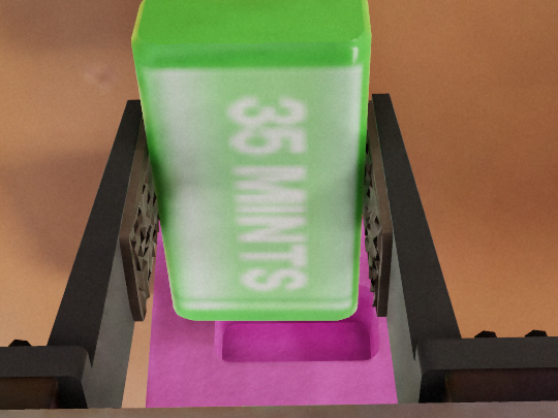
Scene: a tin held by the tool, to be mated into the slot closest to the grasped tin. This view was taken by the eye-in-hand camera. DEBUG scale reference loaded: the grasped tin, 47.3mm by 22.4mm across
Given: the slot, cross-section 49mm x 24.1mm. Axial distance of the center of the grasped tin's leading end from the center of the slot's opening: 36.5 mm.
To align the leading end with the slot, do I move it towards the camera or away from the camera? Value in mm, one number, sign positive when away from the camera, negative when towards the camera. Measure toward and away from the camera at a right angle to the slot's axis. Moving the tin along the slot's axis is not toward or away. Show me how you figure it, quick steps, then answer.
Leading end at (266, 288), slot at (296, 322)
Gap along the axis ≈ 36.5 mm
Pushed straight in, it lands at (269, 339)
Its miss has a component of 15.8 px towards the camera
Scale that way ≈ 3.18 px/mm
Offset = 15.8 / 3.18 = 5.0 mm
Answer: 5.0
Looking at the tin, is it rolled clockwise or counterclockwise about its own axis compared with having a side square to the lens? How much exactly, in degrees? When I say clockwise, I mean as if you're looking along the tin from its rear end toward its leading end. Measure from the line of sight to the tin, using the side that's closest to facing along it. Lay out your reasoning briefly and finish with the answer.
Across its leading end, its midline runs from (176, 288) to (356, 288)
Square to the camera, that would run from (176, 293) to (355, 283)
So it's rolled about 4° clockwise
Answer: 4 degrees clockwise
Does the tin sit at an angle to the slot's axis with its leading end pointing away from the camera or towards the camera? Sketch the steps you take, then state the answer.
If it were straight, the tin would be seen about 24° from end-on
It's seen about 40° from end-on
Its rear end leans 40 - 24 = 16° away from the camera, so its leading end points towards the camera
Answer: Towards
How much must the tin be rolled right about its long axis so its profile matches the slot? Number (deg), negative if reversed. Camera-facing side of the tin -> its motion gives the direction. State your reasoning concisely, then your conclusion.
Across its leading end, its midline runs from (176, 288) to (356, 288)
Matched to the slot, that would run from (176, 290) to (356, 287)
So it's rolled about 1° left
Answer: 1
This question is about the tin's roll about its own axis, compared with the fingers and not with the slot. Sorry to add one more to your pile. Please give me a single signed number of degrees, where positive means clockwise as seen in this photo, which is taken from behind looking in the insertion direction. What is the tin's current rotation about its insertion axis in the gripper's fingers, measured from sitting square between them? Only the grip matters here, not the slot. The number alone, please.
2
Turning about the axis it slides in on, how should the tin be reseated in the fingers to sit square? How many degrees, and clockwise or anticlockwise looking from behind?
2 degrees anticlockwise
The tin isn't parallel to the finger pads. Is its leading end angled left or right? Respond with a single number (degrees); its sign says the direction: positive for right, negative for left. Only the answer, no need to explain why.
0
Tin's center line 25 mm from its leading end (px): (262, 222)
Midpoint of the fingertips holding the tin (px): (260, 143)
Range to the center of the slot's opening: 27.2 cm
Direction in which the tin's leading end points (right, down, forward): [0.03, 0.76, 0.65]
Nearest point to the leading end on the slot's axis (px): (296, 270)
